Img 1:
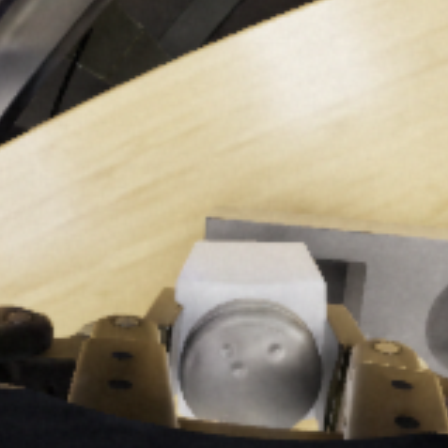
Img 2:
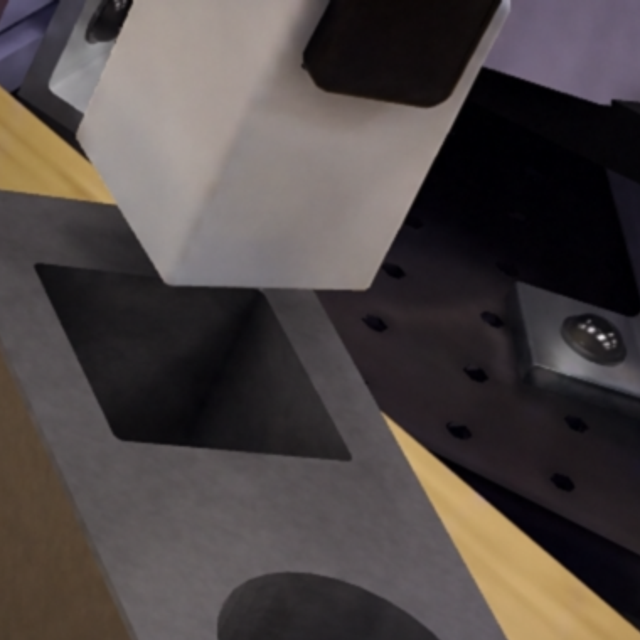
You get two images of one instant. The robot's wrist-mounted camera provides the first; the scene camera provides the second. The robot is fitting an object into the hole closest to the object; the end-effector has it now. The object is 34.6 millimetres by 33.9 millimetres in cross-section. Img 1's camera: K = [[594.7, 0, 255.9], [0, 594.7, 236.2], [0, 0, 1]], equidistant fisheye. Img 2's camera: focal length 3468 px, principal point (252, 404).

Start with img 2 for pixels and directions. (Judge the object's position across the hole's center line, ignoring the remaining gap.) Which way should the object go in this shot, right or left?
It should go right.
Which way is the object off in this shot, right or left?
It's off to the left.
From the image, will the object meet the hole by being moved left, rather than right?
No
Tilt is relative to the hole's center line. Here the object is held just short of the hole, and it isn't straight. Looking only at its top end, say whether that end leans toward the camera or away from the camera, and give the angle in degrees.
Toward the camera, 1.5°
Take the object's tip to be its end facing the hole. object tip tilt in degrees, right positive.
1.7
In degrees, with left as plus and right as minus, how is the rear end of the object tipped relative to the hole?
+1.7°
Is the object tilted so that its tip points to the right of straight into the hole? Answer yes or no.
yes
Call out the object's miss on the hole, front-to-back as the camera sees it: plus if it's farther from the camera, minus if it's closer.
+20.1 mm
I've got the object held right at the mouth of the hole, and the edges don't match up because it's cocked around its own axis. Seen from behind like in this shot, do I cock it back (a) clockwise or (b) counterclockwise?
a
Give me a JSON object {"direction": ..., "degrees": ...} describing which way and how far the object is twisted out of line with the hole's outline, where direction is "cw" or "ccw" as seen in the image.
{"direction": "ccw", "degrees": 4.6}
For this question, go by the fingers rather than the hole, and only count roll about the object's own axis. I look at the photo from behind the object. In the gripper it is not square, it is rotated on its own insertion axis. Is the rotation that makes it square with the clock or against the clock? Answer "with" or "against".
with
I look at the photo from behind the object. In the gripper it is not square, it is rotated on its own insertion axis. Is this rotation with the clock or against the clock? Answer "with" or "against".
against
